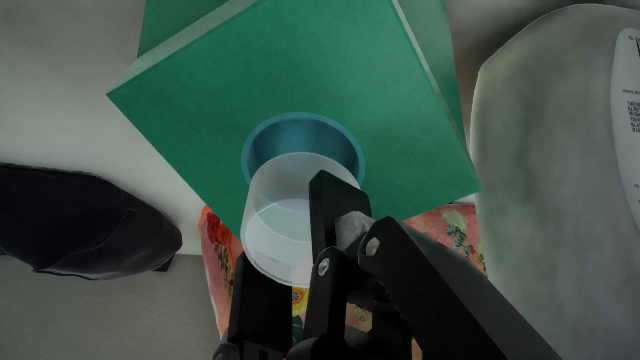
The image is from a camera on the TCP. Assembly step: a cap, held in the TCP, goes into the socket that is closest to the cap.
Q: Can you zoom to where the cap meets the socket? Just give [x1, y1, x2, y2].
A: [180, 90, 370, 280]
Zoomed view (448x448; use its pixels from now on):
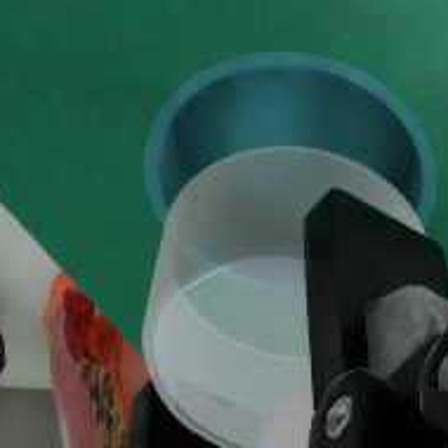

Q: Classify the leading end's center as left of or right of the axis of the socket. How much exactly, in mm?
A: right, 2.5 mm

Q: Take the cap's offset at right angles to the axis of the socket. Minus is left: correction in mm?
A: -2.5 mm

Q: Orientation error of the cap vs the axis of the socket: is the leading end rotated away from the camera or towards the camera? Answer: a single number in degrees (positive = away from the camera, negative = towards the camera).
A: 1

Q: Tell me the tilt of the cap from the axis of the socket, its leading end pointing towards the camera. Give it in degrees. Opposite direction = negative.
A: -1

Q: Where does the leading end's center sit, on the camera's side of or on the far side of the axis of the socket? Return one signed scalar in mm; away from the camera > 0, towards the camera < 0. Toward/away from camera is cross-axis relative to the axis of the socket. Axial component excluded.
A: 4.6

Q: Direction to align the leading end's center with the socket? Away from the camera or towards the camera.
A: towards
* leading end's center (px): (296, 260)
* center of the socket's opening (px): (290, 183)
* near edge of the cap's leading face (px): (309, 145)
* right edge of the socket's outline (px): (423, 197)
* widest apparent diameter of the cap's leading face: 269 px
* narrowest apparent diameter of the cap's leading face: 213 px

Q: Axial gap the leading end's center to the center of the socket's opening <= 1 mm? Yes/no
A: no
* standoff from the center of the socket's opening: 15.5 mm
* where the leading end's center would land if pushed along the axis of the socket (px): (301, 205)
